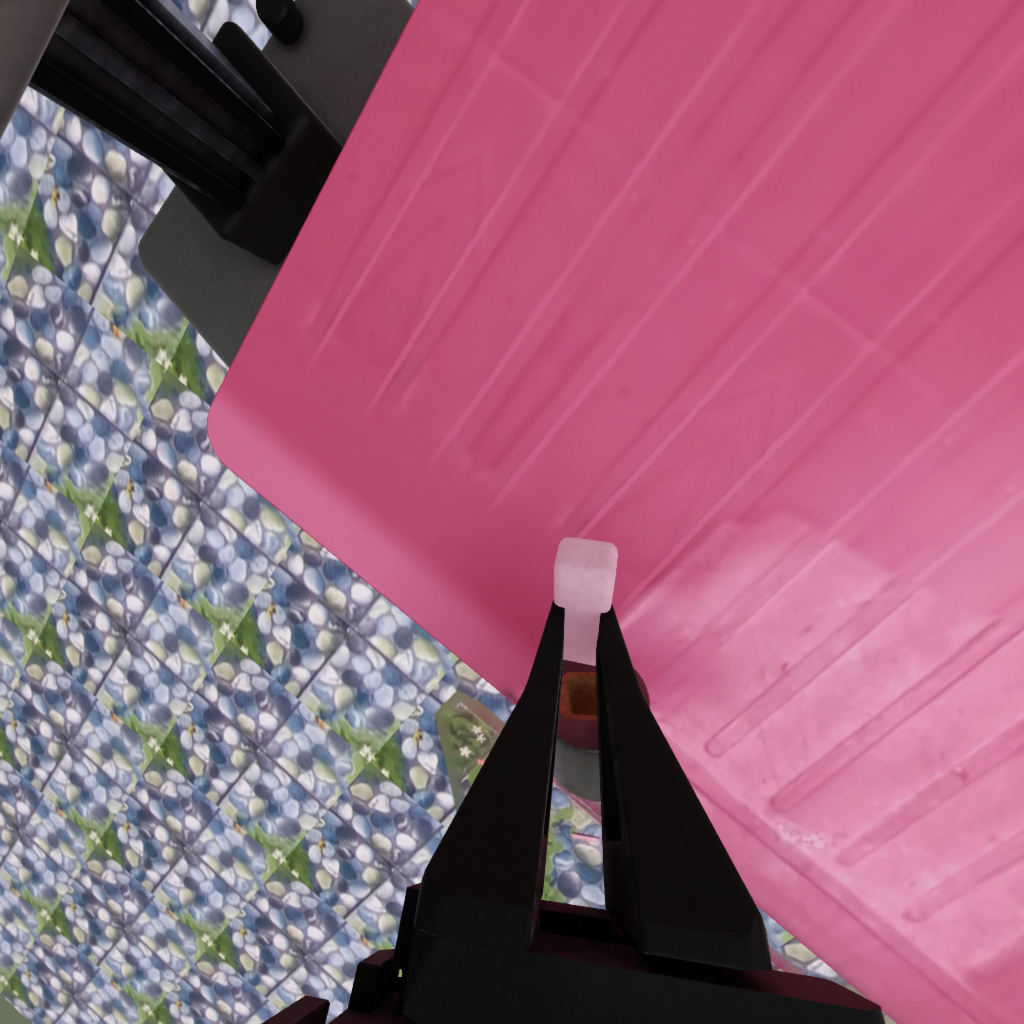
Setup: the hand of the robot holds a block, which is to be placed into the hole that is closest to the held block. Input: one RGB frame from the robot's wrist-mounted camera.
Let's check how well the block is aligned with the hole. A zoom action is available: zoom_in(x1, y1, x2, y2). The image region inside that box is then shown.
zoom_in(490, 500, 790, 800)
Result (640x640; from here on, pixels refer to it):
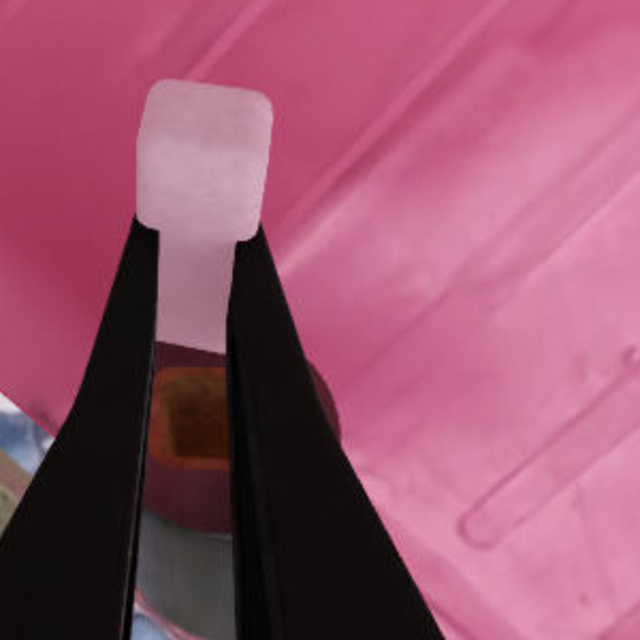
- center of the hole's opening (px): (217, 416)
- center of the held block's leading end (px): (190, 315)
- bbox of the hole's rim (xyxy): [160, 374, 275, 462]
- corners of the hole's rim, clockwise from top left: (164, 374), (270, 378), (275, 462), (160, 456)
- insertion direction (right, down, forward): [0.15, 0.83, 0.54]
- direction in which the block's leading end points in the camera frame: [0.06, 0.74, 0.67]
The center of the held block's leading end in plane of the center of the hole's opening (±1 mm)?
no
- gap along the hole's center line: 21.4 mm
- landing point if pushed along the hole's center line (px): (198, 393)
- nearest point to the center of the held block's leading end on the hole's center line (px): (210, 337)
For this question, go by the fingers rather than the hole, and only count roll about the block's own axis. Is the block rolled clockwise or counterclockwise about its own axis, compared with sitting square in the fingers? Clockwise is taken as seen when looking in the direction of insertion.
clockwise
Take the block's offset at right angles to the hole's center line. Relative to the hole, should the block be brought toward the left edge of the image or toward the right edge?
It should be brought toward the right edge.
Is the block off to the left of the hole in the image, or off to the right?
It's off to the left.
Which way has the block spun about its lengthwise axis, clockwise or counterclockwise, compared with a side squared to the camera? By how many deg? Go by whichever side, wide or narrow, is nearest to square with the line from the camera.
clockwise, 4°
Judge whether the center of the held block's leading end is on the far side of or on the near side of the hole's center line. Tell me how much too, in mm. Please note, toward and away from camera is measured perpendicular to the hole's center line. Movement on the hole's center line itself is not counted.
far side, 4.7 mm
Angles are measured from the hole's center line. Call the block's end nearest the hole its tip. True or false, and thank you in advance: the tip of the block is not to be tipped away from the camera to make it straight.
True
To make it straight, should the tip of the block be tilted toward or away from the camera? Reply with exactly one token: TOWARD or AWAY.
TOWARD
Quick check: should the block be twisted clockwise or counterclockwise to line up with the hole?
counterclockwise
